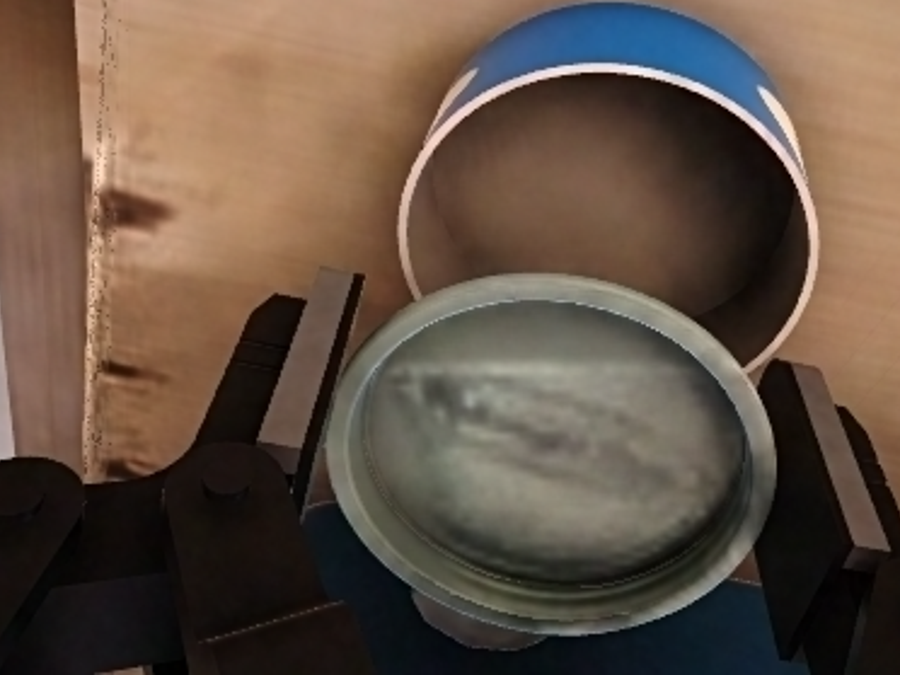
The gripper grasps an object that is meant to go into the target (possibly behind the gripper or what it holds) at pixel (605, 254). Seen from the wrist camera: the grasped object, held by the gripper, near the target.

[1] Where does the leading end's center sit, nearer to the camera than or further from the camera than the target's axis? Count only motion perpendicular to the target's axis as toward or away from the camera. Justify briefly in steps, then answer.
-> Leading end at x=553, y=433, target at x=605, y=254
Gap along the axis ≈ 8.2 mm
Pushed straight in, it lands at x=558, y=394
Its miss has a component of 144.9 px further from the camera
Scale that way ≈ 5.1 px/mm
Offset = 144.9 / 5.1 = 28.4 mm
Final answer: further
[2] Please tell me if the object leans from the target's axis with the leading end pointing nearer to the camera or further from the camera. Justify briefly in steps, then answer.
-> If it were straight, the object would be seen about 46° from end-on
It's seen about 42° from end-on
Its back end leans 46 - 42 = 4° nearer to the camera, so its leading end points further from the camera
Final answer: further
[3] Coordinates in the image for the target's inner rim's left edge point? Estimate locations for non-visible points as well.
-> x=404, y=229
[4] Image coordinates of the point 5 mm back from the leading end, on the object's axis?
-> x=549, y=457
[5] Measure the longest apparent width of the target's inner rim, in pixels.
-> 405 px
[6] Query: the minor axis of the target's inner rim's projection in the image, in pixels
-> 332 px
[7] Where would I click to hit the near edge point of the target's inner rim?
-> x=629, y=71
